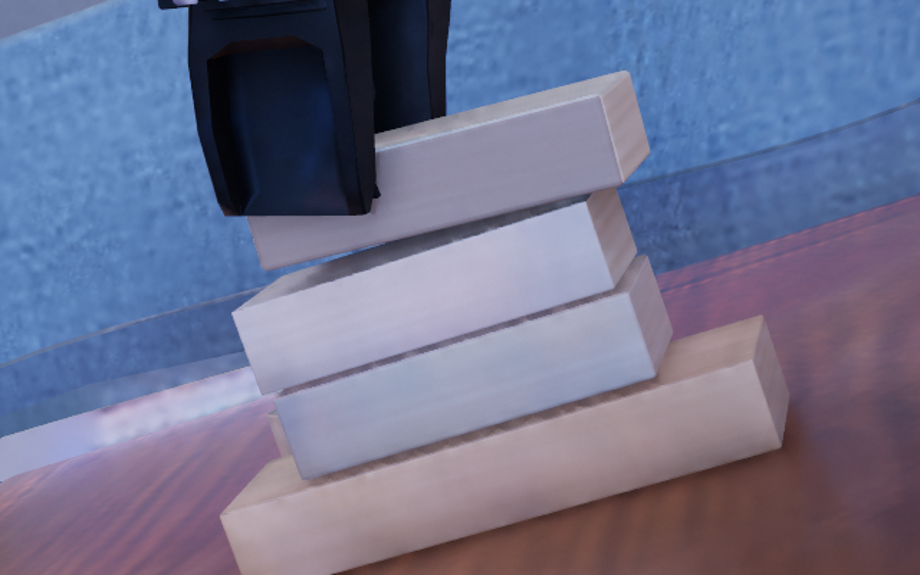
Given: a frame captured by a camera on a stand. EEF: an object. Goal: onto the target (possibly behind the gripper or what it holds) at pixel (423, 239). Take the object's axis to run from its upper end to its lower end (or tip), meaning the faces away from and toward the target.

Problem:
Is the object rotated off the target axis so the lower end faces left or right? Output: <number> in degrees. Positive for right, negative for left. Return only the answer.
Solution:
-4

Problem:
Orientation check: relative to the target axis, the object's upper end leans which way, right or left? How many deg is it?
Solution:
4 deg right

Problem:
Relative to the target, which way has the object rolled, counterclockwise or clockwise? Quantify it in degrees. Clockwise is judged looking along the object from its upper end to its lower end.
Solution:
2 deg clockwise

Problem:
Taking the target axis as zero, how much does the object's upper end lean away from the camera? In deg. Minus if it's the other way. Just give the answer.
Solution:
-1
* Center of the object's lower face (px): [459, 212]
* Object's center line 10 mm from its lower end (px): [443, 154]
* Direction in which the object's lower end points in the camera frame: [0.27, 0.95, 0.16]
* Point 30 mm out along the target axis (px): [361, 65]
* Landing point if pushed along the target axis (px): [464, 224]
